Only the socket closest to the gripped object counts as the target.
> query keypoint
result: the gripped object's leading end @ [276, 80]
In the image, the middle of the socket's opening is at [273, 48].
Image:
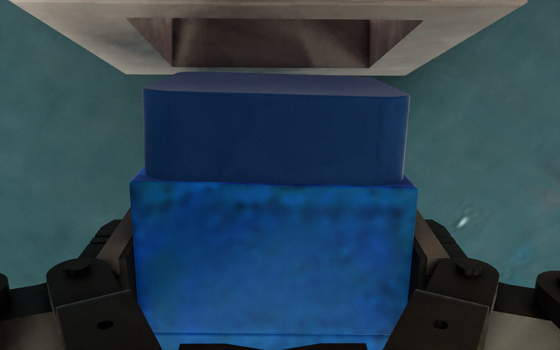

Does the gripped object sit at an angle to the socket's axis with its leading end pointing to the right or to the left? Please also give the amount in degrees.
right, 1°
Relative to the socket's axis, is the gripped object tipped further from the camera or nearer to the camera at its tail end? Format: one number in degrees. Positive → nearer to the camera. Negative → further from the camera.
-13
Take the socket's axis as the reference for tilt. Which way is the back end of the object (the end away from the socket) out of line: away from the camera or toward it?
Away from the camera
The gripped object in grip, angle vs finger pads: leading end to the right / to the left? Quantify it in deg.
right, 1°
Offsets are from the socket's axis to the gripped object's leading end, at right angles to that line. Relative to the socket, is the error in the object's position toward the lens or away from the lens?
Toward the lens
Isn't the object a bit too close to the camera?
Yes
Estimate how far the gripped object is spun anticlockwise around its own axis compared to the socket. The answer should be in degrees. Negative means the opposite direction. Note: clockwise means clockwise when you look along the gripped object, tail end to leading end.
1
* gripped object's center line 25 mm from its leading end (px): [274, 171]
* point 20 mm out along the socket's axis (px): [273, 121]
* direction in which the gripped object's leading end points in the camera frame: [0.02, -0.97, -0.25]
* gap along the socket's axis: 0.9 cm
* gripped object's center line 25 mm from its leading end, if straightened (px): [276, 174]
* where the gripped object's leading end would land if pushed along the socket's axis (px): [276, 44]
